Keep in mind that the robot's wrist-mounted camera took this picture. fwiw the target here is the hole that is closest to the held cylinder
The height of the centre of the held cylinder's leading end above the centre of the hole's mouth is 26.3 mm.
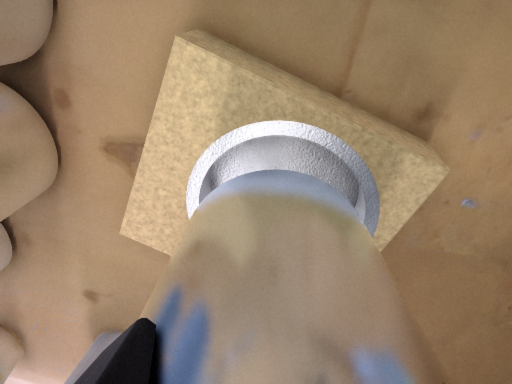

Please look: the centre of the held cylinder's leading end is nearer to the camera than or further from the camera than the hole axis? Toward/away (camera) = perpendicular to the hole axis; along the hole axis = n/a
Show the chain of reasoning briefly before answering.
Leading end at (274, 256), hole at (279, 213)
Gap along the axis ≈ 26.3 mm
Pushed straight in, it lands at (279, 223)
Its miss has a component of 9.7 px further from the camera
Scale that way ≈ 1.6 px/mm
Offset = 9.7 / 1.6 = 6.1 mm
So: further

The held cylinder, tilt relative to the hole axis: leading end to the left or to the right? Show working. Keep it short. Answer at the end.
Leading end at (274, 256)
50 mm back along its center line: (275, 342)
If it were straight, that would be at (261, 356)
The difference has a component of 11.8 px to the right
At about 3.12 px/mm, that's 11.8 / 3.12 = 3.8 mm
Its tail end leans asin(3.8 / 50) = 4° that way, so its leading end points to the left
So: left

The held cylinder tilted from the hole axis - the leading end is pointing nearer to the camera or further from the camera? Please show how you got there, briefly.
Leading end at (274, 256)
50 mm back along its center line: (275, 342)
If it were straight, that would be at (261, 356)
The difference has a component of 14.4 px nearer to the camera
At about 1.97 px/mm, that's 14.4 / 1.97 = 7.3 mm
Its tail end leans asin(7.3 / 50) = 8° that way, so its leading end points further from the camera
So: further
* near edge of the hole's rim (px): (289, 135)
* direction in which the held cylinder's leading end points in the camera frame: [0.05, -0.37, 0.93]
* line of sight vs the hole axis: 33 degrees
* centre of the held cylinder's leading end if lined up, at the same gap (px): (274, 246)
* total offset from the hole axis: 6.1 mm
